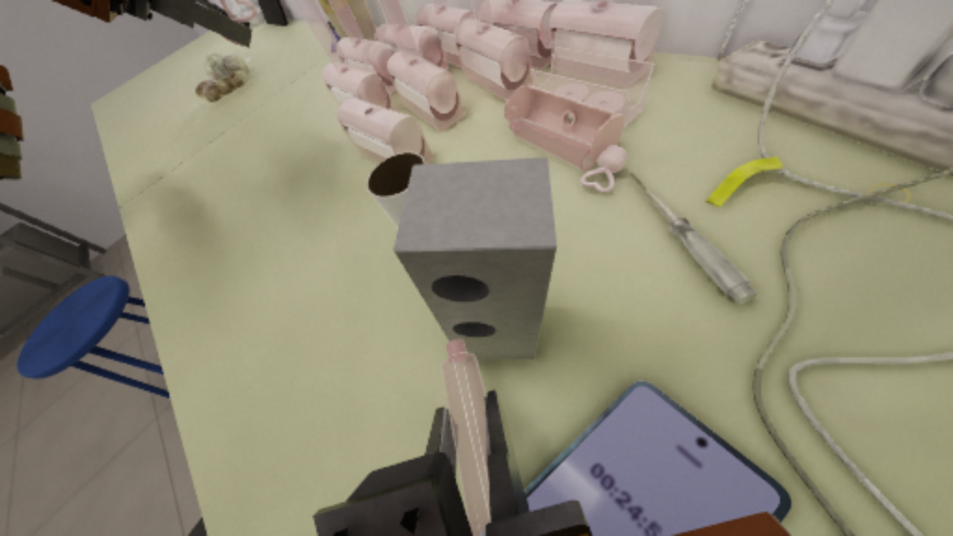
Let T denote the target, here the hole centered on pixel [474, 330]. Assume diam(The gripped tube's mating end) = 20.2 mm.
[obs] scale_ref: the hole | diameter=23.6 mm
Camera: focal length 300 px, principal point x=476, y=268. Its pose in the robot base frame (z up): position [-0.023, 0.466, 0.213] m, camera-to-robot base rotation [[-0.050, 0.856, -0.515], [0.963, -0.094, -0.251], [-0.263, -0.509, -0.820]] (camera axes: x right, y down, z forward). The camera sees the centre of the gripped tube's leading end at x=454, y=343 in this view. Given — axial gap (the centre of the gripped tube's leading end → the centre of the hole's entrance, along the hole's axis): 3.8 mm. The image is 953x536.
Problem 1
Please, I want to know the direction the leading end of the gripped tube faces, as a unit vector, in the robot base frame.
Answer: [-0.96, -0.29, 0.03]
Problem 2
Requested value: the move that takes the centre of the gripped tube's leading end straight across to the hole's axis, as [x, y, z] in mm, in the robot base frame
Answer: [0.0, 14.0, 9.2]
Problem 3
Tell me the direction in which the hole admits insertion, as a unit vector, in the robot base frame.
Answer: [-1.00, 0.00, 0.00]
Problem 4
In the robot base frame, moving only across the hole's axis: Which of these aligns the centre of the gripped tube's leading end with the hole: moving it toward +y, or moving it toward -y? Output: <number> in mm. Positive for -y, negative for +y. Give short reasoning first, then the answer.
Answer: Move to the right ≈ 10.3 mm, along [0.00, 0.95, -0.32]
Move away from the viewer ≈ -13.2 mm, along [0.00, -0.32, -0.95]
y: 10.3 × 0.95 + -13.2 × -0.32 = 14.0 mm
Answer: -14.0
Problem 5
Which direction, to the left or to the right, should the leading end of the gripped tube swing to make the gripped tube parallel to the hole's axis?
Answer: Right
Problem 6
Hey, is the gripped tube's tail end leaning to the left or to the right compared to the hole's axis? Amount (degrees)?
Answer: 17° right
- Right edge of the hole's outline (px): x=496, y=331
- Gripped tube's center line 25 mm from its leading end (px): x=464, y=387
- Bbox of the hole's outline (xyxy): [452, 322, 496, 337]
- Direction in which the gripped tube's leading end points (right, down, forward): [-0.24, -0.80, 0.54]
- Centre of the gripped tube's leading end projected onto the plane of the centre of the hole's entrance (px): x=455, y=336
